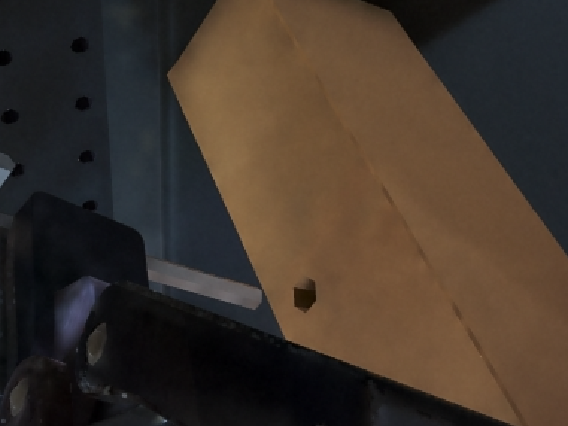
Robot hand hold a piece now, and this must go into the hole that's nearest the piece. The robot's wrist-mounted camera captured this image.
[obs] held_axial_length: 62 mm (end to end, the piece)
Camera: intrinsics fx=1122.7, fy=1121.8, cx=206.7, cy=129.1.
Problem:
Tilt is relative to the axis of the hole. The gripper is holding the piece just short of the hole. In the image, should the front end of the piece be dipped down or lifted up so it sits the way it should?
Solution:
up
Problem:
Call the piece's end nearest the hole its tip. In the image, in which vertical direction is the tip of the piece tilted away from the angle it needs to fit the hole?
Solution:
Down
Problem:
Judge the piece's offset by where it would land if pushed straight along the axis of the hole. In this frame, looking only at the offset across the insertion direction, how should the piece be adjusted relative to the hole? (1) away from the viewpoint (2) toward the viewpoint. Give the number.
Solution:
1
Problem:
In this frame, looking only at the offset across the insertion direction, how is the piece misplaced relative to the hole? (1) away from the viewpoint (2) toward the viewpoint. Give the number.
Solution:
2
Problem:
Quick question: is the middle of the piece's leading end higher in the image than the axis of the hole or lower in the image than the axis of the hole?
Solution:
lower
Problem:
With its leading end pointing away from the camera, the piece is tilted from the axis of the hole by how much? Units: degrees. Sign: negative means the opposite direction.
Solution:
0.8
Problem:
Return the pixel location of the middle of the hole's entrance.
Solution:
[304, 293]
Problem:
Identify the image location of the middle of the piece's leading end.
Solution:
[255, 298]
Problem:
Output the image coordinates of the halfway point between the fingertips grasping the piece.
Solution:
[61, 238]
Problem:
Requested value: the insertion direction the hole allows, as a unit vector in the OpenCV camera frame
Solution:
[0.81, 0.21, 0.55]
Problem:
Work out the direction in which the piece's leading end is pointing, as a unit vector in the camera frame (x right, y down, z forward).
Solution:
[0.78, 0.31, 0.54]
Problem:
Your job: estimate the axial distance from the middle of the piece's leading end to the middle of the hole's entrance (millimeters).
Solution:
17 mm
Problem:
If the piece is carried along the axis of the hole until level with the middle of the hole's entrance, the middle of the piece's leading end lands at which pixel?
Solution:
[323, 309]
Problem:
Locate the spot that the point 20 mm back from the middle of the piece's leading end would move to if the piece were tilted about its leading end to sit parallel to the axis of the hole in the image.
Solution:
[166, 283]
